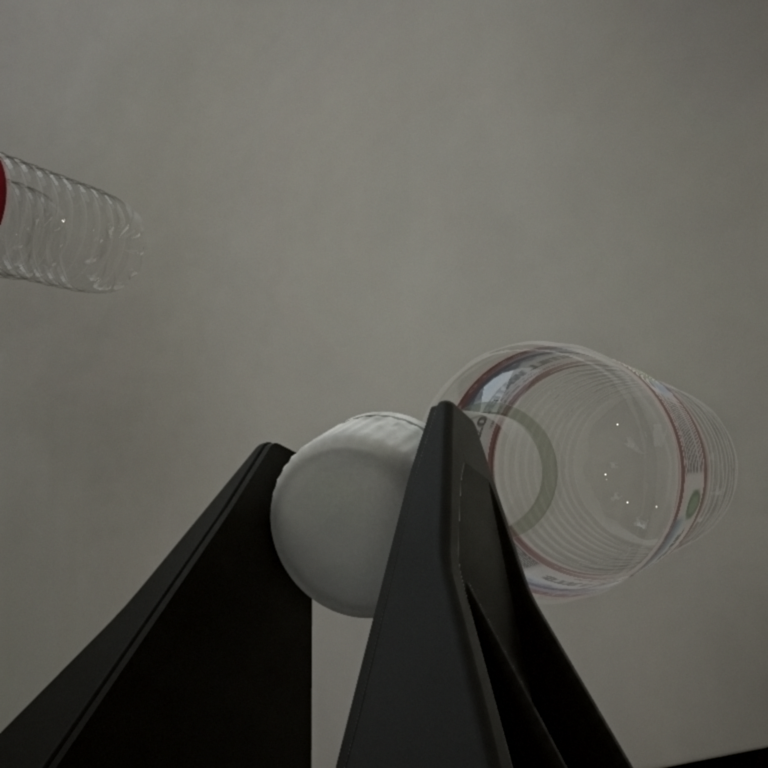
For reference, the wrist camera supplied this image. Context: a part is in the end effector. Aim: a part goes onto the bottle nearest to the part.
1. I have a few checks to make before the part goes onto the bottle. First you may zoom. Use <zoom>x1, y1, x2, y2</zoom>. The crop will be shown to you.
<zoom>140, 170, 610, 640</zoom>
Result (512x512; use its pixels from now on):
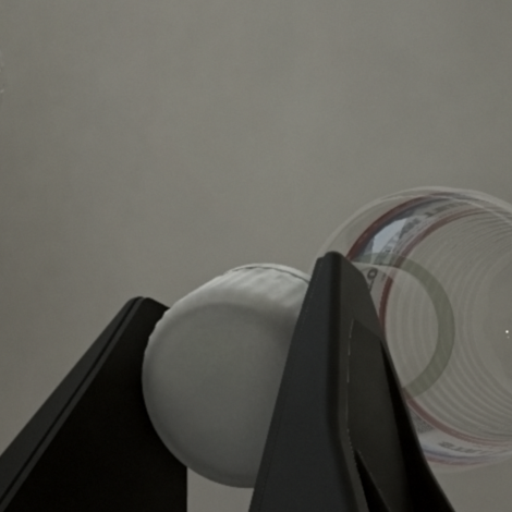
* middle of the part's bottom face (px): (269, 358)
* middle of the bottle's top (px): (379, 328)
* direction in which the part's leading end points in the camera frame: [0.32, -0.16, 0.93]
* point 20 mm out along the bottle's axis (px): (335, 329)

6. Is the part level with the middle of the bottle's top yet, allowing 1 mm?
no
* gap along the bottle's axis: 47.3 mm
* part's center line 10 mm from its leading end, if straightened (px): (232, 361)

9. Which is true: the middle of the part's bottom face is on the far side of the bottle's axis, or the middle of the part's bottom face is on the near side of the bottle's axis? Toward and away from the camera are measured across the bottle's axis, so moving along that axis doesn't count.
near side

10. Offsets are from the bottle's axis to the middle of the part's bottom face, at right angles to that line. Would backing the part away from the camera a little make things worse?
No

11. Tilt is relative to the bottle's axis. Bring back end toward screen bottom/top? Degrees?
Toward screen top, 15°

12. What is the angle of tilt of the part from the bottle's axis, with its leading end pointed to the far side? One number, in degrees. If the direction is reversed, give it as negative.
10

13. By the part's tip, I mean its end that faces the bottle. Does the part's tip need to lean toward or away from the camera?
It needs to lean toward the camera.
